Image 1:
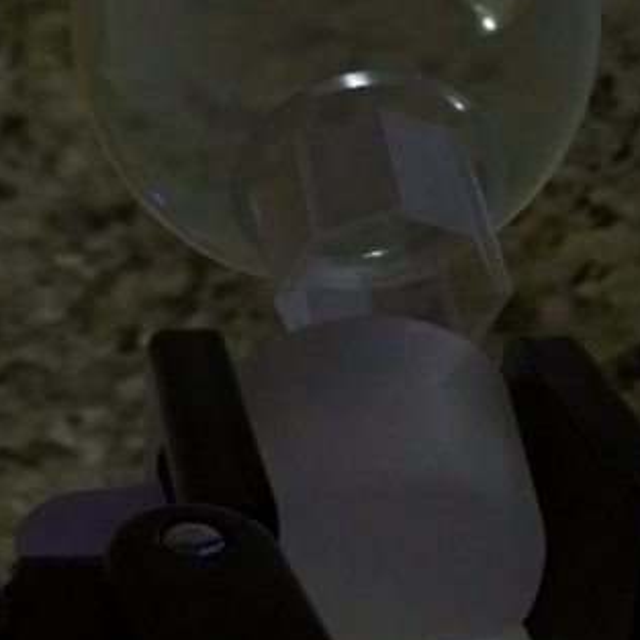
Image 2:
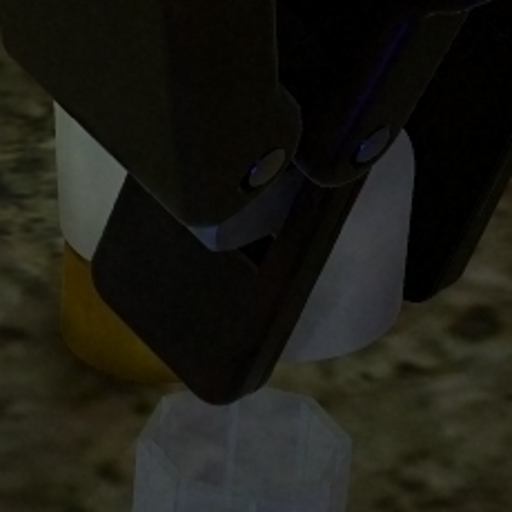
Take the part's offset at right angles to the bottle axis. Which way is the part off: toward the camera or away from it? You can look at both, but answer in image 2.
Away from the camera, 6.0 mm.
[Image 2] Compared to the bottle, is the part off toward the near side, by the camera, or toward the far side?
Toward the far side, 6.0 mm.
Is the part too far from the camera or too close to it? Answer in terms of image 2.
Too far from the camera, by 6.0 mm.
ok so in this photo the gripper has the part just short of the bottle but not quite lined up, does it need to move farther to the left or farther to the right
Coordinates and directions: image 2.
farther to the left
